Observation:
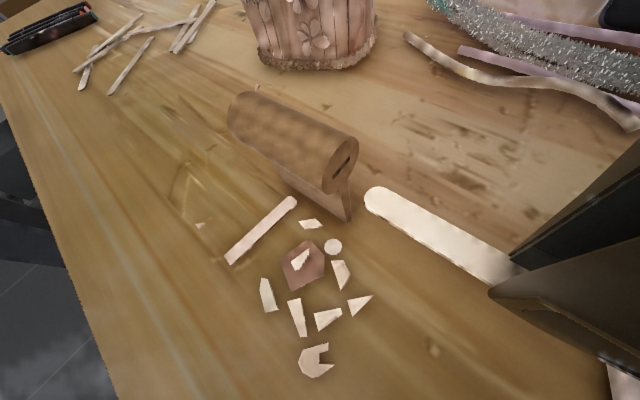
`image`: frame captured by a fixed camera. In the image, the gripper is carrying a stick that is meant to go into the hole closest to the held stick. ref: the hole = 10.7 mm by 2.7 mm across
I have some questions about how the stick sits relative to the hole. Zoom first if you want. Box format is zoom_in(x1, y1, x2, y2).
zoom_in(280, 130, 460, 310)
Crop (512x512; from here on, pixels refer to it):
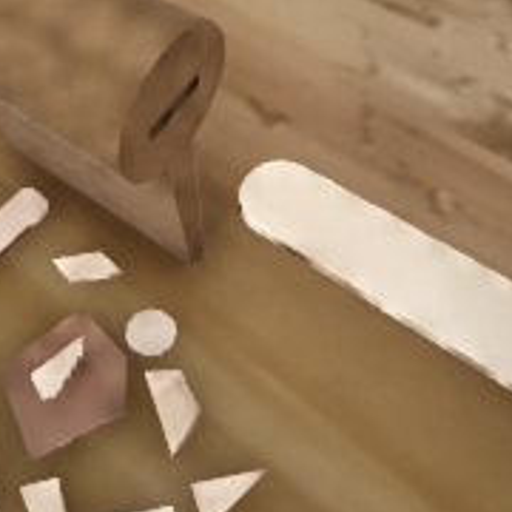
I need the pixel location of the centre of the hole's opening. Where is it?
(174, 107)
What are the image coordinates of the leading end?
(246, 179)
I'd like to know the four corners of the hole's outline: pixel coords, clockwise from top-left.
(198, 72), (199, 84), (151, 142), (148, 131)
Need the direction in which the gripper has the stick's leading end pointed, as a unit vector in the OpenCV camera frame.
[-0.76, -0.51, 0.41]
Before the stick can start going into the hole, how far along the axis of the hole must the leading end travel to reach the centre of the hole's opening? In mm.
12.8 mm
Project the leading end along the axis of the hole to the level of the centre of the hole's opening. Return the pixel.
(164, 132)
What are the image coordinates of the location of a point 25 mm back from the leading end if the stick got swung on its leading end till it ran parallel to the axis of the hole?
(445, 293)
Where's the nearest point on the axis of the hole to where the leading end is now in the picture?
(259, 153)
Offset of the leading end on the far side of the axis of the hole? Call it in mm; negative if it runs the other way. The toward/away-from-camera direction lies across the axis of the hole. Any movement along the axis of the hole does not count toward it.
0.9
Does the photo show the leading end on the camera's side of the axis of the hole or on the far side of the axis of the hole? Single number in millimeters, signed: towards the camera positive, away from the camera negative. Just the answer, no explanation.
-0.9
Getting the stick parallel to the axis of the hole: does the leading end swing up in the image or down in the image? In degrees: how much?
Down, 1°
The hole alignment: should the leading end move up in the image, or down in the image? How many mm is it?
Up, 3.4 mm
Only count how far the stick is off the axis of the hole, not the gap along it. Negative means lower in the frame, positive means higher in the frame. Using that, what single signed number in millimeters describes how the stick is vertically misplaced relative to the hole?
-3.4 mm
